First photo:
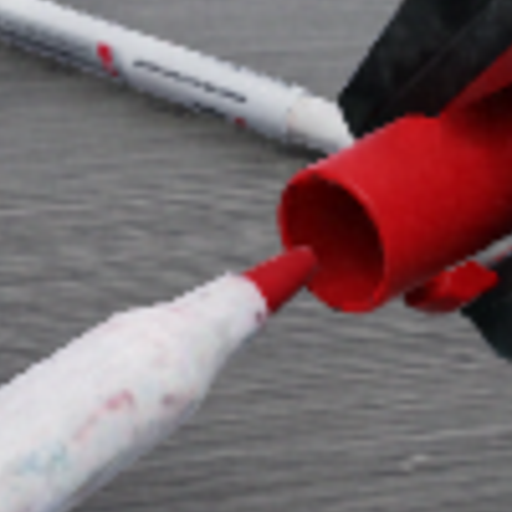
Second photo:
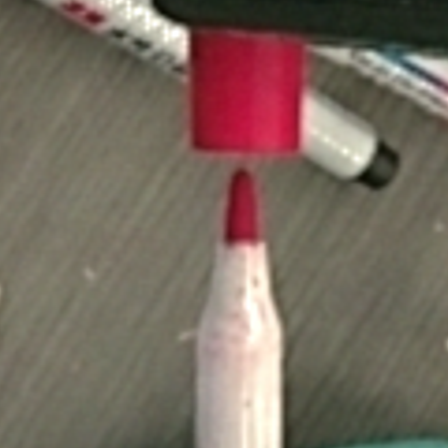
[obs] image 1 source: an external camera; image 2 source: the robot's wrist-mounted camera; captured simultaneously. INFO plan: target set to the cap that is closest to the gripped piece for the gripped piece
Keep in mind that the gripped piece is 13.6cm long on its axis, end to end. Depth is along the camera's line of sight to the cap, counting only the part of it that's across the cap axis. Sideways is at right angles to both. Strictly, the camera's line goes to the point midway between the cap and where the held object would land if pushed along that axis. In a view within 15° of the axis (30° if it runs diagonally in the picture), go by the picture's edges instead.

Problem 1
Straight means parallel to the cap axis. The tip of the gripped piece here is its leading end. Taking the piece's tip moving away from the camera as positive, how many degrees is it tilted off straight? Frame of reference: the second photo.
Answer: -5°
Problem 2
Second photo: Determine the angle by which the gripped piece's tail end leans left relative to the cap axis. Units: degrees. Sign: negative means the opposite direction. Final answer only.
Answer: 0
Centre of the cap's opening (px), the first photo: (331,243)
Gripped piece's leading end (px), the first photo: (313,255)
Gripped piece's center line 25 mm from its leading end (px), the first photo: (47,439)
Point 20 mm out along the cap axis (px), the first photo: (114,359)
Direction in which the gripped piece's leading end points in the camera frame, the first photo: [0.59, -0.42, 0.69]
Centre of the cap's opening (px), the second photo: (245,150)
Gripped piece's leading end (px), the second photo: (242,168)
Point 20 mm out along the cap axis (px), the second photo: (243,355)
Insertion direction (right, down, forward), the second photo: [0.00, -0.94, -0.34]
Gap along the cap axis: 0.2 cm
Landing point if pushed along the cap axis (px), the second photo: (242,150)
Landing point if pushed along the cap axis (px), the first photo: (330,246)
